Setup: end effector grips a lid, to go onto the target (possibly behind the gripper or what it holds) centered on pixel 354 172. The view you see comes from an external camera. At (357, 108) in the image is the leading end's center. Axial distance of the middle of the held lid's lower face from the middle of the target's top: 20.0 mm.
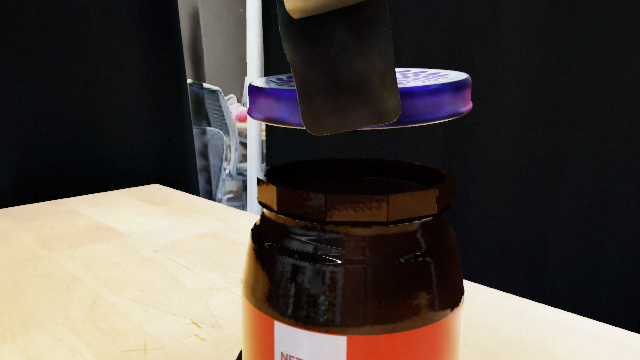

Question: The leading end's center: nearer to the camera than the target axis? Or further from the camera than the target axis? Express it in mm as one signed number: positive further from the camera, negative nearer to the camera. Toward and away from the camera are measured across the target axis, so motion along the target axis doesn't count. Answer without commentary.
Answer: 0.3
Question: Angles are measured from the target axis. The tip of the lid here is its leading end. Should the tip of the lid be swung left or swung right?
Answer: It should be swung left.
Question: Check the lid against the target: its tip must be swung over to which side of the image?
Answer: Left
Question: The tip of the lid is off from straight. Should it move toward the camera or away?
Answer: toward
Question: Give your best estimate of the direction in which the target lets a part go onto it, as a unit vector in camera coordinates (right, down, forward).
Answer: [0.00, 0.98, 0.21]
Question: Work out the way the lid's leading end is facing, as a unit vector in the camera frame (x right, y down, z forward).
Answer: [0.04, 0.95, 0.30]
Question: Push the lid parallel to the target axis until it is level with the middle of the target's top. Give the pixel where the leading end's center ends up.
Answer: (356, 172)
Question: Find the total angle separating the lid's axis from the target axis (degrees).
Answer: 6°
